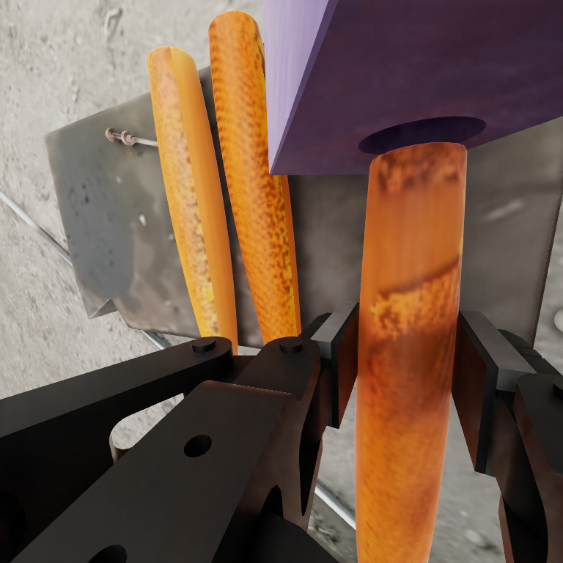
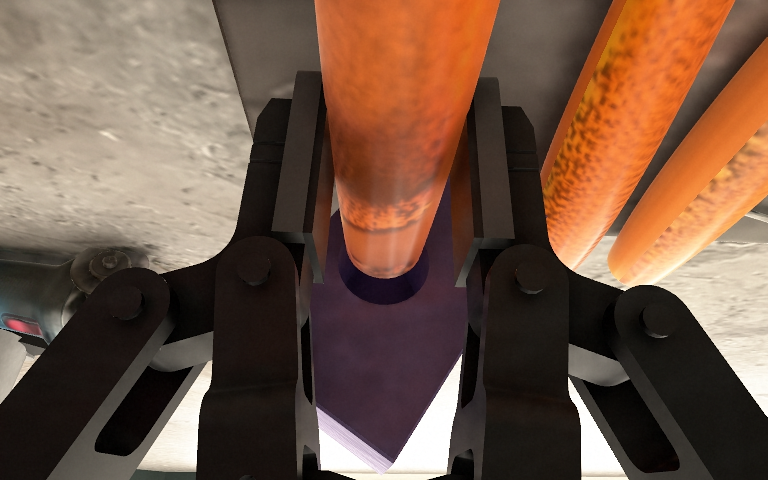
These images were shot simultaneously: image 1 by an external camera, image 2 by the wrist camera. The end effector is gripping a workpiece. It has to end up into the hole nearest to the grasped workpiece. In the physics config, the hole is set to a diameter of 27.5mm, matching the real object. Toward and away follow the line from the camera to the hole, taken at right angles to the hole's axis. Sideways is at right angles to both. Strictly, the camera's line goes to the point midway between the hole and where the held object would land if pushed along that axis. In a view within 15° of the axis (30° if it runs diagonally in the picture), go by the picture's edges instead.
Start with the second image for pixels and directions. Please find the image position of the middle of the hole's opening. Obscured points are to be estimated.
[383, 261]
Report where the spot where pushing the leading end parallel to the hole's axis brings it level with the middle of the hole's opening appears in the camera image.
[383, 249]
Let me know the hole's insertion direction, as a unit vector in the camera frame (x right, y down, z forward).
[-0.06, 0.46, 0.89]
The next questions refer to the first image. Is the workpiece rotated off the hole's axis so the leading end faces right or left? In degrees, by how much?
Left, 1°
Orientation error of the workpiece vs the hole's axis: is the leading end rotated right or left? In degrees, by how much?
Left, 1°
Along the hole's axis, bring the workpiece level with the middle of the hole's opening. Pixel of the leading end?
[416, 144]
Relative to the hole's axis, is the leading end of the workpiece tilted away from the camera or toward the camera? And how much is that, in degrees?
0°
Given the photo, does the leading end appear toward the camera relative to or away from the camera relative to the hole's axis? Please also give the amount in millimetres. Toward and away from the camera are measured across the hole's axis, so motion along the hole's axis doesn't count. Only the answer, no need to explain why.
Away, 4 mm
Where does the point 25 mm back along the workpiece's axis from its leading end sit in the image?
[409, 248]
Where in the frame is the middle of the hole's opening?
[415, 139]
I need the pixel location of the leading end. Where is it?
[415, 154]
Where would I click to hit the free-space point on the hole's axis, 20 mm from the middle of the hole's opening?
[408, 222]
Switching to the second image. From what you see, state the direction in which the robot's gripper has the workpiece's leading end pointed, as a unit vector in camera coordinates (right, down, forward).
[-0.04, 0.45, 0.89]
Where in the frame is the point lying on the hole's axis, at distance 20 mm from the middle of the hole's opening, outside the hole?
[388, 229]
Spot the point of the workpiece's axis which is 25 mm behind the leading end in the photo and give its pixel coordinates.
[387, 202]
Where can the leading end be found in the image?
[384, 245]
